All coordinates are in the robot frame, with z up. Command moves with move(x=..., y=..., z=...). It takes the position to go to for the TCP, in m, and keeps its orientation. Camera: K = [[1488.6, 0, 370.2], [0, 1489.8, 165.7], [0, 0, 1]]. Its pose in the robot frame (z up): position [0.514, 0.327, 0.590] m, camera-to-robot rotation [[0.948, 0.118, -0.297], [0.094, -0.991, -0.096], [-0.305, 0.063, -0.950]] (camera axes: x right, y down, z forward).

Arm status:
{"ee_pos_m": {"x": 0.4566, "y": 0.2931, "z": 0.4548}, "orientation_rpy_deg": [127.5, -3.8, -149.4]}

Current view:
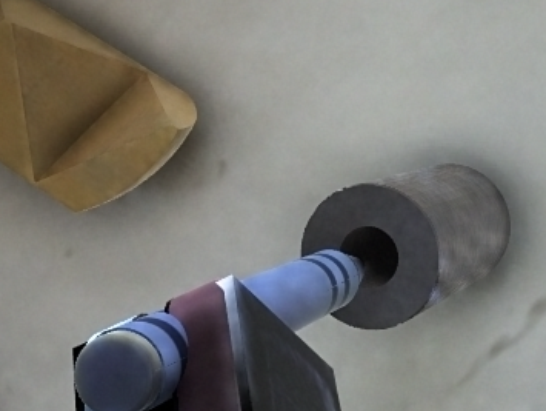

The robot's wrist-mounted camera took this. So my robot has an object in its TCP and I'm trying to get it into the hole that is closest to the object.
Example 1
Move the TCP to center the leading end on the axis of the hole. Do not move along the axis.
move(x=0.4565, y=0.2939, z=0.4548)

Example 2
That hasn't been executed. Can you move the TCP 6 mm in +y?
move(x=0.4566, y=0.2991, z=0.4548)
